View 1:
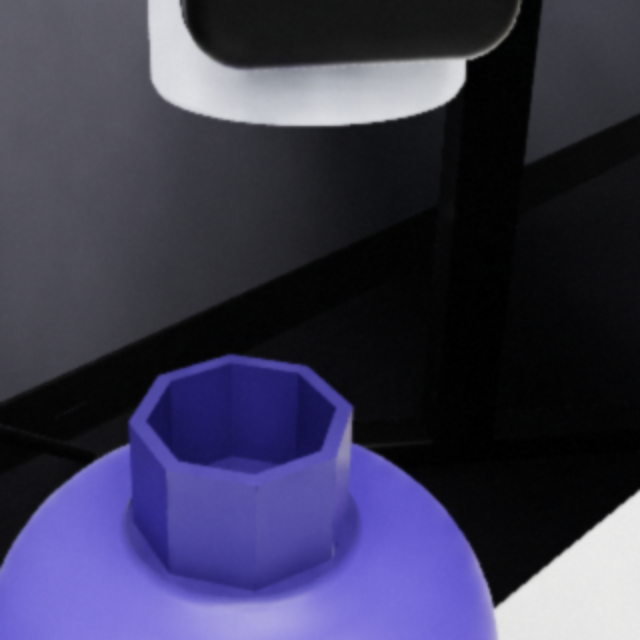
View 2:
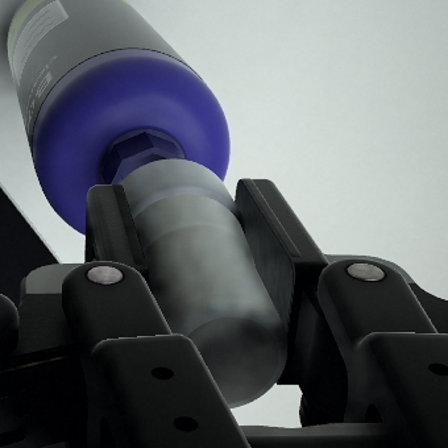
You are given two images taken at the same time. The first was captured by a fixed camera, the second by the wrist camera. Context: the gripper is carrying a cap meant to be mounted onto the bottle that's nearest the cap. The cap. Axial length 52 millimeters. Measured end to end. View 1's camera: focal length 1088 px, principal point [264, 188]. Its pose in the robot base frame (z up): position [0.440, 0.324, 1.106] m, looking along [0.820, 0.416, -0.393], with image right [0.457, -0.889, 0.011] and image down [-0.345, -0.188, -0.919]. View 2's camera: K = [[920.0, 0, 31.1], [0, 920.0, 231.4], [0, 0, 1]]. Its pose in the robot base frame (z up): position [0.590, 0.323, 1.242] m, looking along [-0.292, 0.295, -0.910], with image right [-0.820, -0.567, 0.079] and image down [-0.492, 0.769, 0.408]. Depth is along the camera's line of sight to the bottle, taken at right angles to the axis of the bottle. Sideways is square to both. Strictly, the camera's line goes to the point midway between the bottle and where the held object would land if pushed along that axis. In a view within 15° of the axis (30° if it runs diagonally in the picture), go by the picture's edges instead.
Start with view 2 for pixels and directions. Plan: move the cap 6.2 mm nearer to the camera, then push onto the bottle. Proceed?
Not yet. That move goes the wrong way. Swing the cap's tail end 3 deg to the right, pivoting on its leading end. Move the cap 6.2 mm further from the camera. Then push it straight on.
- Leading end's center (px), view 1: [307, 81]
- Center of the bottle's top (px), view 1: [243, 413]
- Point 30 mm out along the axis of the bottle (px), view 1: [244, 90]
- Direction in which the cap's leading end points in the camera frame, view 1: [0.01, 0.94, 0.35]
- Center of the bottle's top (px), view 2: [151, 187]
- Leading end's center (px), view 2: [168, 217]
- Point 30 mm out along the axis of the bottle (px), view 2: [181, 243]
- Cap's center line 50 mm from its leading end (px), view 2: [224, 356]
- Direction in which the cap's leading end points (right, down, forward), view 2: [-0.03, -0.42, 0.91]
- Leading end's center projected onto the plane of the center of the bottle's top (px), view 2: [139, 165]
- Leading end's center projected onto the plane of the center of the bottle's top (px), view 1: [298, 391]
